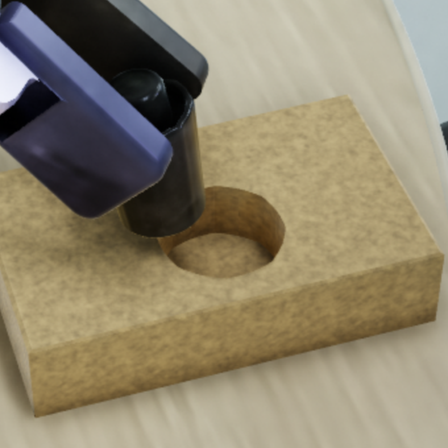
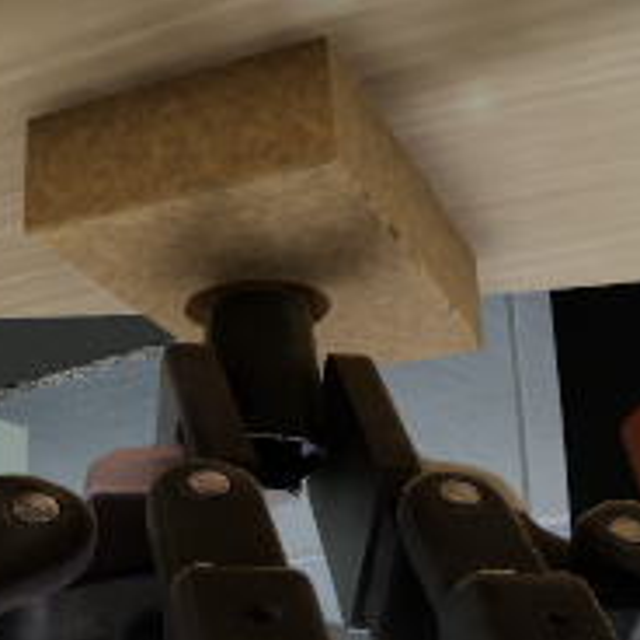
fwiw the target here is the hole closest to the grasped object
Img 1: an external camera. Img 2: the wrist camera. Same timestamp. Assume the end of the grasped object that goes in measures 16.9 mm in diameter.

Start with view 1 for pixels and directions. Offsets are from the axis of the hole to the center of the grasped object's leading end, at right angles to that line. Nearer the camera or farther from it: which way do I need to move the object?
Nearer the camera.
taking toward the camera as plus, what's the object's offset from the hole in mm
-1 mm
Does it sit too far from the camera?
Yes.
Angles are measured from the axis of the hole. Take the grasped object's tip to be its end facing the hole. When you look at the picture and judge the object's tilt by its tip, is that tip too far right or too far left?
The tip is too far right.
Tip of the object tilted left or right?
Right
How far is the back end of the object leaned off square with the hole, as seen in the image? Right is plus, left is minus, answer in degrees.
-8.7°
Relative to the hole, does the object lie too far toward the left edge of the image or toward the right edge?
It lies too far toward the left edge.
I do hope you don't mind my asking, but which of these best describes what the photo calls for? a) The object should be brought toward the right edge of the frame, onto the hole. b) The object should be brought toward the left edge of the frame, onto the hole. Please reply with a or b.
a
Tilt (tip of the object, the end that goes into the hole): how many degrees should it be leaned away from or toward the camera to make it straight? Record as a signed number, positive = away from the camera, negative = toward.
1.6°
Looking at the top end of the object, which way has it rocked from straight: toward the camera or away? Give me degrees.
Away from the camera, 1.6°
